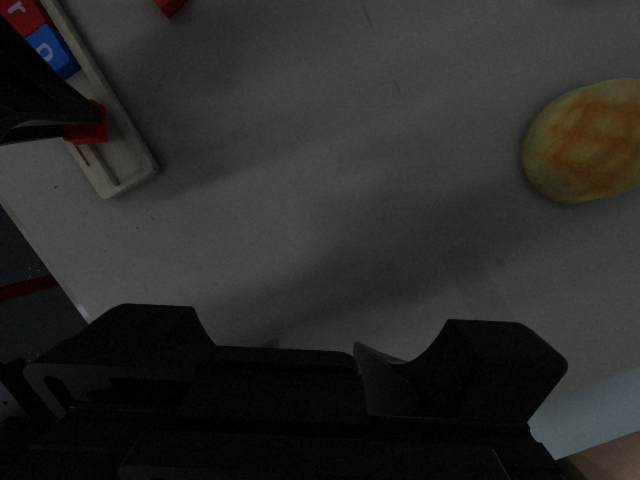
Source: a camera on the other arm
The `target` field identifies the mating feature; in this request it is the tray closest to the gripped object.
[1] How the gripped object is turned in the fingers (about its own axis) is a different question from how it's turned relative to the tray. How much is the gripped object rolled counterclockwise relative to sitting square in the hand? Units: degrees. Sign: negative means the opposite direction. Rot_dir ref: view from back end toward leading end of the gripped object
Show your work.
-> Across its leading end, its midline runs from [89, 107] to [92, 143]
Square in the fingers, that would run from [84, 108] to [96, 142]
So it's rolled about 15° clockwise
Answer: -15
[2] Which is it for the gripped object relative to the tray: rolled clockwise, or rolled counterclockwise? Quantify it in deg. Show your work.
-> Across its leading end, its midline runs from [89, 107] to [92, 143]
Matched to the tray, that would run from [82, 109] to [98, 141]
So it's rolled about 24° clockwise
Answer: 24° clockwise
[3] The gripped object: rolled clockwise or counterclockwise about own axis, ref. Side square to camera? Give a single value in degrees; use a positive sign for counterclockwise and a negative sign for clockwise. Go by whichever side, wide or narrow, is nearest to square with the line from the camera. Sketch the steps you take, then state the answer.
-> Across its leading end, its midline runs from [89, 107] to [92, 143]
Square to the camera, that would run from [96, 108] to [84, 142]
So it's rolled about 27° counterclockwise
Answer: 27
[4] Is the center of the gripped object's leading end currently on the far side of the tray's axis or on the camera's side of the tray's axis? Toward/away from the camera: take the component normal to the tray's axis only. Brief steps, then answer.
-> Leading end at [90, 125], tray at [96, 125]
Gap along the axis ≈ 3.3 mm
Pushed straight in, it lands at [94, 127]
Its miss has a component of 1.6 px away from the camera
Scale that way ≈ 1.16 px/mm
Offset = 1.6 / 1.16 = 1.4 mm
Answer: Far side
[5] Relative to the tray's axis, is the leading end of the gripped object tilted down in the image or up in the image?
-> Down
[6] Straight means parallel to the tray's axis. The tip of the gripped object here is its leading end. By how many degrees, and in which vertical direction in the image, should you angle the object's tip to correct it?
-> 6° up
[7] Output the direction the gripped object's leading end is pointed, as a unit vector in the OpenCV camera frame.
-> [0.07, -0.03, 1.00]
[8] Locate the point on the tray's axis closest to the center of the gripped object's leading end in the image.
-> [92, 124]
